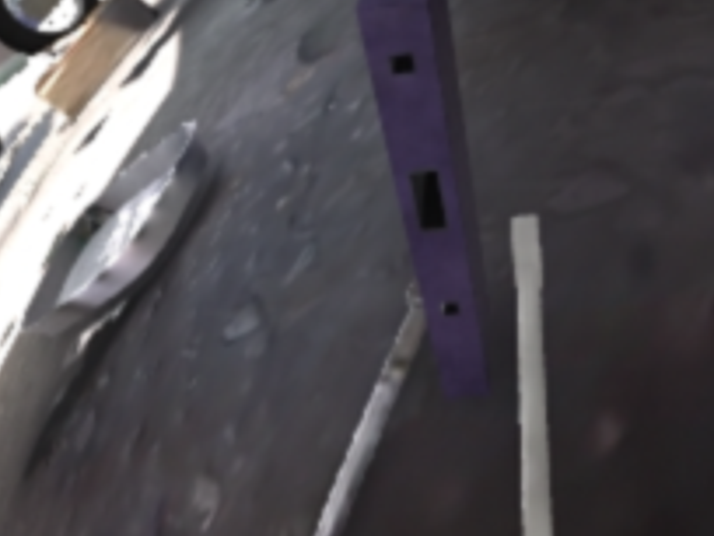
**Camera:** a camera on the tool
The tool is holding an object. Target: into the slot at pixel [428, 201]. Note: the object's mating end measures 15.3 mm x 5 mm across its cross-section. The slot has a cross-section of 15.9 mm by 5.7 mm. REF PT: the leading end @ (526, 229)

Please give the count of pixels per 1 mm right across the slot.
4.7
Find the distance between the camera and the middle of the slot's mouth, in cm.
17.5 cm
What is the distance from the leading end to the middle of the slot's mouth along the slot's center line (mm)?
5.9
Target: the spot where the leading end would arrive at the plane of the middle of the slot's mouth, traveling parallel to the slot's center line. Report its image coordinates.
(525, 212)
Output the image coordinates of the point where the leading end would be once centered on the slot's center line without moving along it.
(427, 219)
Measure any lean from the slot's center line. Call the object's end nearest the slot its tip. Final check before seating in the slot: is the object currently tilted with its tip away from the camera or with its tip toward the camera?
It is tilted with its tip 2° away from the camera.
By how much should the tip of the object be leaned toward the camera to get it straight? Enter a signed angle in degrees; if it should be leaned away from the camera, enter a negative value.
2°
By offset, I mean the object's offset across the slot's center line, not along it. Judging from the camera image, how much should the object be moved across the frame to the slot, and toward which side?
20.7 mm toward the left
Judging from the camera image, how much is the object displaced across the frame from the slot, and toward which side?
20.7 mm toward the right
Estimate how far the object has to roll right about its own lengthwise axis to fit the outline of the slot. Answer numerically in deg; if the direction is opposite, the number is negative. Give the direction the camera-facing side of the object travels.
2
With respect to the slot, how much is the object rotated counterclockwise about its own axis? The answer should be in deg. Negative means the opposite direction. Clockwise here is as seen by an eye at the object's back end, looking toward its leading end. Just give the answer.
2
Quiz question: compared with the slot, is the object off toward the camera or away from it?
Away from it
